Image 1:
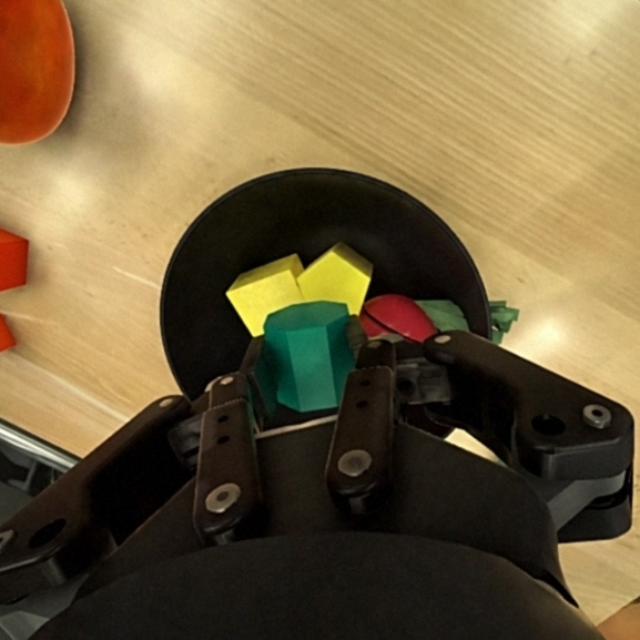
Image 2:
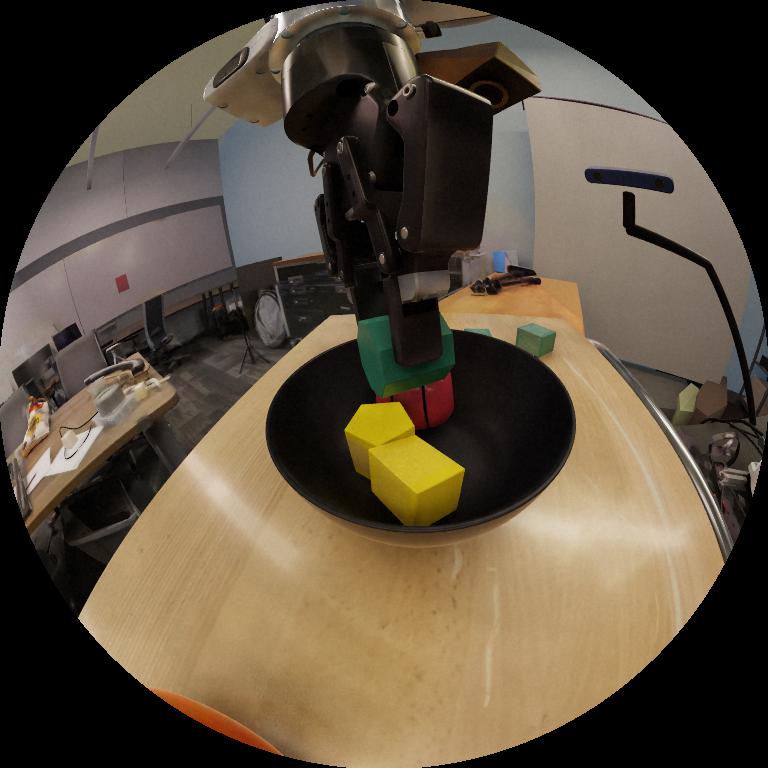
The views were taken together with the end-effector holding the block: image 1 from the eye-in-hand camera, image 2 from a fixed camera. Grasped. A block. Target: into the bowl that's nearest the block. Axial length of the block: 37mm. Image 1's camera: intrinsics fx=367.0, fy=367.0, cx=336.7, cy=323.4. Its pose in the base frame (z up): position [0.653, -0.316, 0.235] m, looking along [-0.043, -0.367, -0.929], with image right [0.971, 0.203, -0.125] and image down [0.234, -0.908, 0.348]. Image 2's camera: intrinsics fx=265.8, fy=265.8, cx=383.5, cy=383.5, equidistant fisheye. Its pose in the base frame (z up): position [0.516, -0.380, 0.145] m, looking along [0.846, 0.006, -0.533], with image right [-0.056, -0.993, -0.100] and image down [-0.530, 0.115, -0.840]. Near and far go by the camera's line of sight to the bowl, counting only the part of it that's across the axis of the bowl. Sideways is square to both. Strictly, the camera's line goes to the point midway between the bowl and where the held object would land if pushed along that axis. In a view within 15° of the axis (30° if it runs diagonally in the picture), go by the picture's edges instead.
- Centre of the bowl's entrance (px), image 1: (317, 346)
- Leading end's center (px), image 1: (313, 337)
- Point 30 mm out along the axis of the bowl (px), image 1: (305, 374)
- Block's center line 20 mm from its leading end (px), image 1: (313, 353)
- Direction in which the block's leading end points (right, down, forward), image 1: [-0.06, -0.33, 0.94]
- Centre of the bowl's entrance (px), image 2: (419, 386)
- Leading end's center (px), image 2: (408, 383)
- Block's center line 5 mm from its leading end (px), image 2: (407, 375)
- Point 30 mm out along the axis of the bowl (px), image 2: (417, 335)
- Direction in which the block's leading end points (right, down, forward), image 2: [0.16, 0.91, 0.37]
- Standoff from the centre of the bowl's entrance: 4.2 mm
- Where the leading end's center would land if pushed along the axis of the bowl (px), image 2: (408, 390)
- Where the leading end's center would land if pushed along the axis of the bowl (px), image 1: (314, 334)
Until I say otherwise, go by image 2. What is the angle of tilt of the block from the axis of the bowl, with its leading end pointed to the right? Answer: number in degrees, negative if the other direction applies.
4
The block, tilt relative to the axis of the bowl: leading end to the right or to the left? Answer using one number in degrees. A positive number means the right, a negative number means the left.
4
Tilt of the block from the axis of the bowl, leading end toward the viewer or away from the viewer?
Toward
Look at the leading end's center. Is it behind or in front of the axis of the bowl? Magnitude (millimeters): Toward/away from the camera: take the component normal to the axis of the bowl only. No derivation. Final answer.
3.8 mm in front
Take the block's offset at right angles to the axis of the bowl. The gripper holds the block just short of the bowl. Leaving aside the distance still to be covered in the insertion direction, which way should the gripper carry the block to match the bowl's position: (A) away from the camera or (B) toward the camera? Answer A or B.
A
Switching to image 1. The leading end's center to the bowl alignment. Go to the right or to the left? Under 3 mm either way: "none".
Right
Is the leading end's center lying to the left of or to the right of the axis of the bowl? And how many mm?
4.2 mm left
